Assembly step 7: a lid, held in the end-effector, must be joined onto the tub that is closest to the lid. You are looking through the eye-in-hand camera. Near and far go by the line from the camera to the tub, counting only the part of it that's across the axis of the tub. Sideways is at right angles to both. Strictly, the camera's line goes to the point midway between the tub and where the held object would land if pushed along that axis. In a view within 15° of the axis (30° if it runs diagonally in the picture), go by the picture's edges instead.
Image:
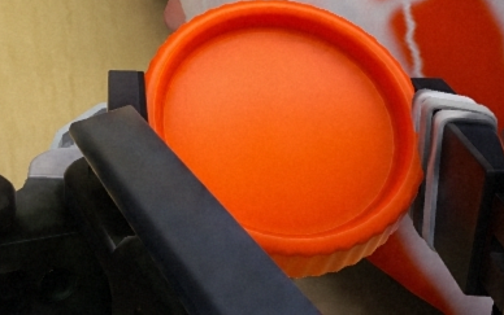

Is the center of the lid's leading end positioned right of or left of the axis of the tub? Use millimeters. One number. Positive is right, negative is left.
18.6
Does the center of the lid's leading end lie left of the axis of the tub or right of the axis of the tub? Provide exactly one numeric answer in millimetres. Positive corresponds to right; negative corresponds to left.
18.6
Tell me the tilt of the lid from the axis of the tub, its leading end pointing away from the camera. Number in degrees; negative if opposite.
12
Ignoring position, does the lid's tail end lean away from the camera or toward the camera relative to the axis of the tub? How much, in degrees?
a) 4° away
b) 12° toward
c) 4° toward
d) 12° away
b
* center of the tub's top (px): (152, 186)
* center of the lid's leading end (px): (272, 139)
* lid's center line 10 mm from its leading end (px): (281, 114)
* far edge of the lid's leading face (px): (302, 28)
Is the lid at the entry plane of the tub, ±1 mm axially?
no
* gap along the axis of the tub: 17.4 mm
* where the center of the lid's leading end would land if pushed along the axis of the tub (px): (251, 191)
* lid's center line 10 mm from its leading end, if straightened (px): (285, 105)
